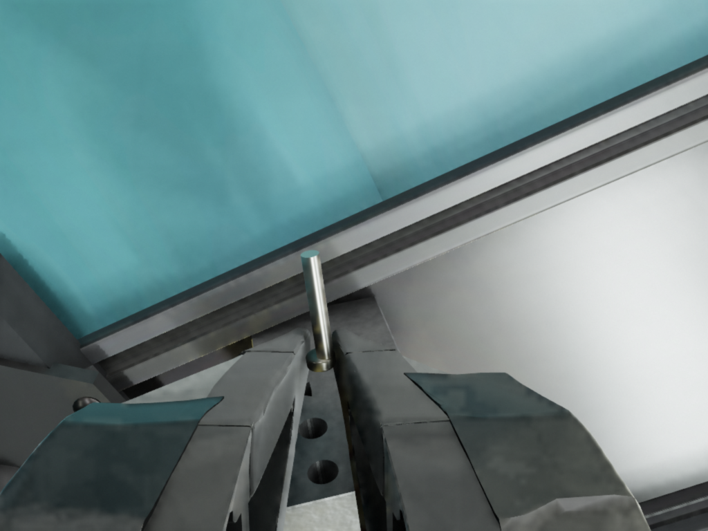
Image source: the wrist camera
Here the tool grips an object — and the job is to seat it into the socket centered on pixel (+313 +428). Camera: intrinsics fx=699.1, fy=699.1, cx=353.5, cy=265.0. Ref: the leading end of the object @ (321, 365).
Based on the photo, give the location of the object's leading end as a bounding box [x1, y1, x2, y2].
[307, 357, 336, 373]
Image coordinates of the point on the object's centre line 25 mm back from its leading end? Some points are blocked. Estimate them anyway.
(306, 266)
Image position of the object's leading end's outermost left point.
(307, 367)
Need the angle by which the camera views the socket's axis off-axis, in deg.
47 degrees
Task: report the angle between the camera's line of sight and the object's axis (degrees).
58 degrees
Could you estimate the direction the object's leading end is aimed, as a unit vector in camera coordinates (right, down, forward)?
[0.11, 0.91, 0.40]
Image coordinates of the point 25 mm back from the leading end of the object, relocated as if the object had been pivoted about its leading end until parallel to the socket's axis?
(307, 273)
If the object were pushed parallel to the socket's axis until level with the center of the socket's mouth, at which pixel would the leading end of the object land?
(333, 438)
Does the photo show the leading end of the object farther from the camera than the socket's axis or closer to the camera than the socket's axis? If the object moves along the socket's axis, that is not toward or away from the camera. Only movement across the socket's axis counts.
closer
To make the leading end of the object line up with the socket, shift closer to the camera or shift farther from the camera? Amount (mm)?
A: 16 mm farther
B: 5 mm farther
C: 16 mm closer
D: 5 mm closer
B
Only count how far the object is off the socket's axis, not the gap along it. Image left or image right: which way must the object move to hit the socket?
Image left
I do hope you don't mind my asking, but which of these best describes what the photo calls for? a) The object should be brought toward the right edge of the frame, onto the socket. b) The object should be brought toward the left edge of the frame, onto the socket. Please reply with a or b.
b
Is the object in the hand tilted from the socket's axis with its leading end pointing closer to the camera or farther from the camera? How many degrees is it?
closer, 7 degrees
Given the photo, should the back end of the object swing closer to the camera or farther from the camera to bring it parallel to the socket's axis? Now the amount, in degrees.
closer, 7 degrees
